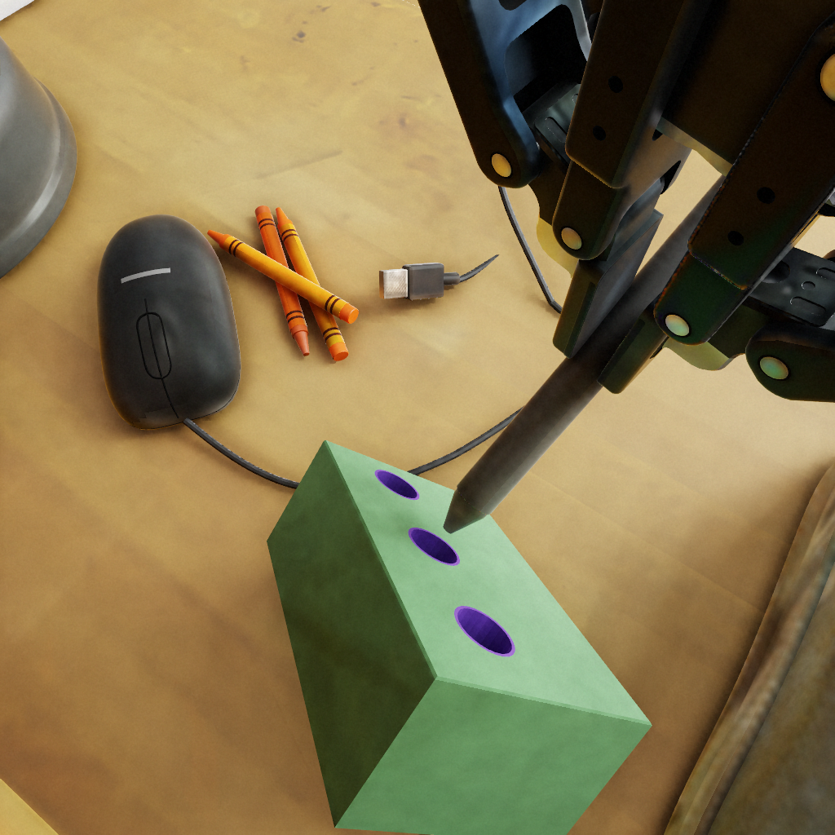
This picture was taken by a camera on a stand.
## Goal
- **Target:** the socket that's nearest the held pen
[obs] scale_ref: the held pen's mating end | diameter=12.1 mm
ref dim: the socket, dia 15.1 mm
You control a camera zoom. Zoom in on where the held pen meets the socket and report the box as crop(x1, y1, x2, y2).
crop(360, 400, 570, 610)
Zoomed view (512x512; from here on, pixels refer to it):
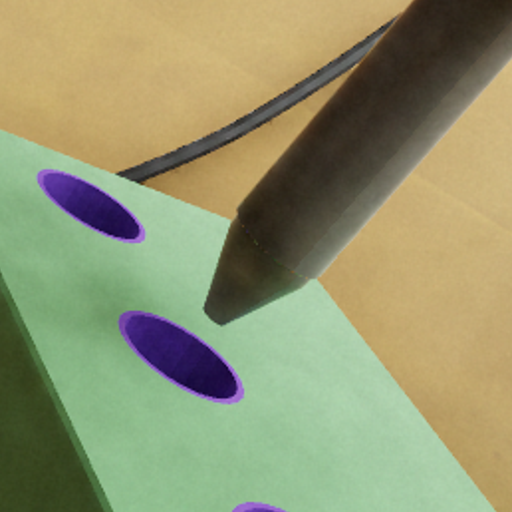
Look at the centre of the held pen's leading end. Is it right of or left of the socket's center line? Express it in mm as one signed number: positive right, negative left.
1
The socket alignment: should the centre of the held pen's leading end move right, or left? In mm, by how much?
left, 1 mm
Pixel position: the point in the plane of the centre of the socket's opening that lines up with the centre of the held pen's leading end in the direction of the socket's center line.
(186, 357)
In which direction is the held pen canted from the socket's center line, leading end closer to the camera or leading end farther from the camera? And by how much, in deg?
farther, 2°
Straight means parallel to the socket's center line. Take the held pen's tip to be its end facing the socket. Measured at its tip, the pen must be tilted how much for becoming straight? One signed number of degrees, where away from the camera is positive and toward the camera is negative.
-2°
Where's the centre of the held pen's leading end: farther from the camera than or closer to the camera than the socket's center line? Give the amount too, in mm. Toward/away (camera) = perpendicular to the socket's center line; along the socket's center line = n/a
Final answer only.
0 mm
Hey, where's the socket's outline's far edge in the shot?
(193, 336)
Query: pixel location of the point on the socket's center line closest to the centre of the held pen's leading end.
(206, 317)
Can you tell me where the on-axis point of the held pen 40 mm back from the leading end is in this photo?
(437, 56)
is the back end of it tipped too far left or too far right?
right
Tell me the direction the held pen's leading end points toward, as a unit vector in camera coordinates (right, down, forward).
[-0.61, 0.75, 0.26]
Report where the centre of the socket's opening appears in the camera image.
(181, 356)
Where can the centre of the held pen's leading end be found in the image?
(211, 319)
